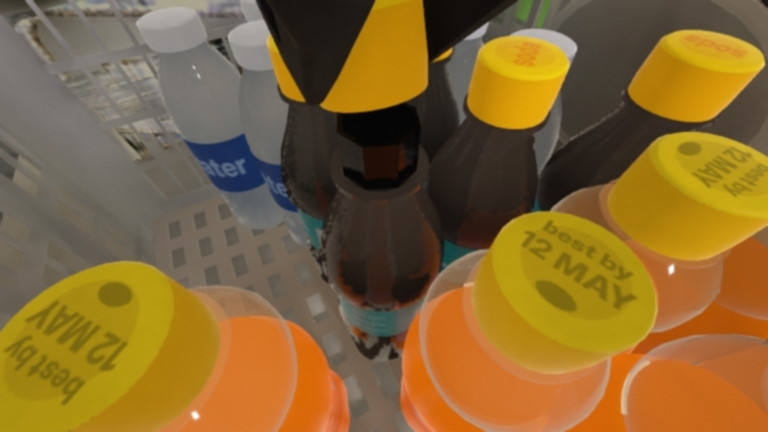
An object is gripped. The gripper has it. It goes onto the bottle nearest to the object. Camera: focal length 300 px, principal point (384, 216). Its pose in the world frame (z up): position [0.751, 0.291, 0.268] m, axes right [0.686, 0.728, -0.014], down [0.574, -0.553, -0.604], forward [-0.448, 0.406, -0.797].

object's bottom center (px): (372, 90)
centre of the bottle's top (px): (377, 119)
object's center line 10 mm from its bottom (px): (364, 46)
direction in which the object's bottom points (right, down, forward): [0.16, 0.76, 0.63]
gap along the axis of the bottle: 6.3 mm
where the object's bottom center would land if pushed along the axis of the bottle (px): (373, 112)
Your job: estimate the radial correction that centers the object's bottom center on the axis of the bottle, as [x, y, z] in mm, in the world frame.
[3.1, -1.4, 0.0]
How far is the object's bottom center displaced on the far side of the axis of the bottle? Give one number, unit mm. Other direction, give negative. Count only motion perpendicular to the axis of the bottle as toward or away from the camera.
3.2
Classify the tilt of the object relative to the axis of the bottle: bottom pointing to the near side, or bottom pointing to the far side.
near side
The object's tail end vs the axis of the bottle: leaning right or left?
left
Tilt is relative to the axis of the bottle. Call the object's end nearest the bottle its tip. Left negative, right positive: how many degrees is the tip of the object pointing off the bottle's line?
8°
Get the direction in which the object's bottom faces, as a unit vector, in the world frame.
[0.26, -0.05, -0.96]
